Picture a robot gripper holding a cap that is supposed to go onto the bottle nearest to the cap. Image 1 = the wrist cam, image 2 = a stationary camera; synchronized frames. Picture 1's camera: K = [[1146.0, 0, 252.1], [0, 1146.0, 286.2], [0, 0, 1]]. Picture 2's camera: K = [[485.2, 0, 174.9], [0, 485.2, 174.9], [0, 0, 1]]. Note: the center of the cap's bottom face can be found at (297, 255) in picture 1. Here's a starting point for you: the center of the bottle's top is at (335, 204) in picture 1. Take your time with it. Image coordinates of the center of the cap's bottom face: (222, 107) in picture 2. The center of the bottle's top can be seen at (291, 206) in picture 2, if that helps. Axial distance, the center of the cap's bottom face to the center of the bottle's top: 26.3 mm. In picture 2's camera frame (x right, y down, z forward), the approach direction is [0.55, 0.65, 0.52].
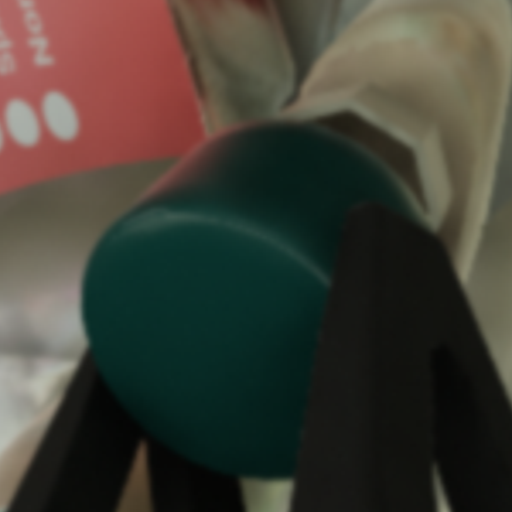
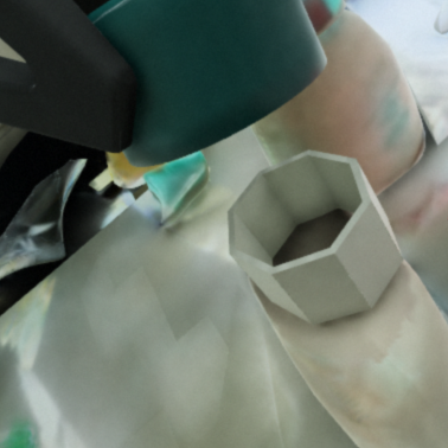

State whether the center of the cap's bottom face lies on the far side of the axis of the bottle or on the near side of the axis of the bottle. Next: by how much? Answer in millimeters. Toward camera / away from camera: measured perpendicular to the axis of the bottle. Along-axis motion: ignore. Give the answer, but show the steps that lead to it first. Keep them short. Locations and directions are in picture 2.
Picture 2: leading end at (222, 107), bottle at (291, 206)
Picture 1: leading end at (297, 255), bottle at (335, 204)
Let g be the gap along the axis, d the offset away from picture 2's camera, and s the offset to the right in picture 2
s ≈ -0.2 mm
In picture 2 it looks 19.5 mm out along the axis: 0.74 g + 0.68 d = 19.5
In picture 1 it looks 7.6 mm out along the axis: 0.29 g + 0.88 d + 0.39 s = 7.6
Solving: g = 26.3 mm, d = 0.1 mm
Final answer: 0.1 mm to the far side
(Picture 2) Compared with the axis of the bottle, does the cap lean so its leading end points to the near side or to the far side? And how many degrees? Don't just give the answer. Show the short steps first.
If it were straight, the cap would be seen about 61° from end-on
It's seen about 78° from end-on
Its tail end leans 78 - 61 = 17° to the far side, so its leading end points to the near side
Final answer: 17° to the near side
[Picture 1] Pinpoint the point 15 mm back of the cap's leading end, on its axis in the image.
(245, 321)
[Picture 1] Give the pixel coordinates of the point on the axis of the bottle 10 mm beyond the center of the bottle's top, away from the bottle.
(321, 221)
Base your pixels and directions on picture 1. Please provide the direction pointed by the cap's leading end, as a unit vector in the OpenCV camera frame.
[0.41, -0.50, 0.76]
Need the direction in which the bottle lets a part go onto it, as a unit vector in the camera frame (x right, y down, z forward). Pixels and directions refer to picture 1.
[0.25, -0.29, 0.92]
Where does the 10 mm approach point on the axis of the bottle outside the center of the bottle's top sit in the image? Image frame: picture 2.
(268, 172)
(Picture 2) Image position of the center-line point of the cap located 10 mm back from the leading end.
(193, 53)
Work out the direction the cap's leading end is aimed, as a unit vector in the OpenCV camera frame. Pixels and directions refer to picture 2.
[0.48, 0.83, 0.28]
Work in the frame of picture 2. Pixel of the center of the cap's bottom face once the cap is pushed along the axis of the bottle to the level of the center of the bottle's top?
(290, 206)
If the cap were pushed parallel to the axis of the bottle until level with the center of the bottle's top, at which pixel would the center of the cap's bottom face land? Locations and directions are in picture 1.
(336, 206)
